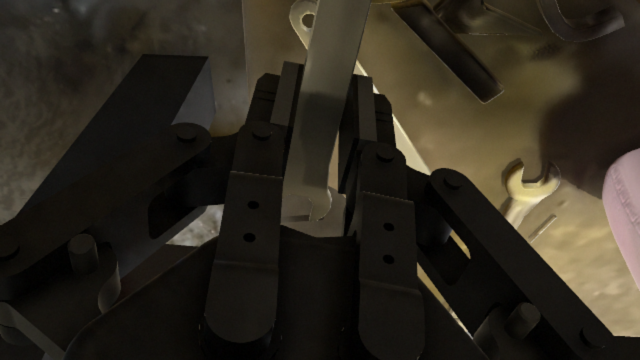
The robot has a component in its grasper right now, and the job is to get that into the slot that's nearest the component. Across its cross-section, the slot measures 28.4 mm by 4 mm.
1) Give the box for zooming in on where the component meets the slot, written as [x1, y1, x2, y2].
[120, 30, 440, 350]
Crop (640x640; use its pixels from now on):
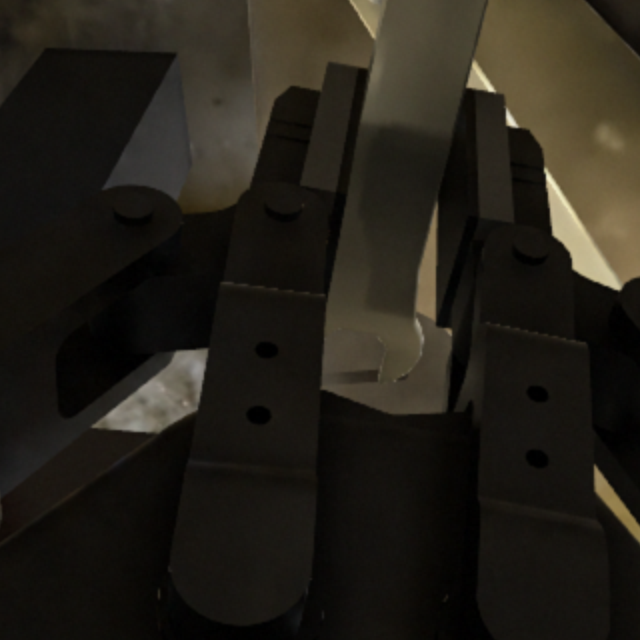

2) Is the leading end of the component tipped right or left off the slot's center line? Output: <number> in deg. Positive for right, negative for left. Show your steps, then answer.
Leading end at [348, 374]
50 mm back along its center line: [388, 198]
If it were straight, that would be at [302, 174]
The difference has a component of 77.4 px right
At about 5.52 px/mm, that's 77.4 / 5.52 = 14.0 mm
Its rear end leans asin(14.0 / 50) = 16° that way, so its leading end points left
Answer: -16

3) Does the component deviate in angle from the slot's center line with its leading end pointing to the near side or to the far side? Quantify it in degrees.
Far side, 11°

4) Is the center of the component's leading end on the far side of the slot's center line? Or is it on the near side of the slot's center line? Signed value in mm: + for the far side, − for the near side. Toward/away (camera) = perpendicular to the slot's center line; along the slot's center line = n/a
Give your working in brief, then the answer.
Leading end at [348, 374], slot at [344, 378]
Gap along the axis ≈ 5.6 mm
Pushed straight in, it lands at [352, 392]
Its miss has a component of 16.4 px to the near side
Scale that way ≈ 3.07 px/mm
Offset = 16.4 / 3.07 = 5.3 mm
Answer: -5.3
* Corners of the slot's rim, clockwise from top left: [282, 376], [408, 367], [407, 379], [280, 388]
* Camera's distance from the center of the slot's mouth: 22.7 cm
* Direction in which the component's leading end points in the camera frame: [-0.18, 0.68, 0.71]
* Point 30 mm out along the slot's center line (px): [319, 270]
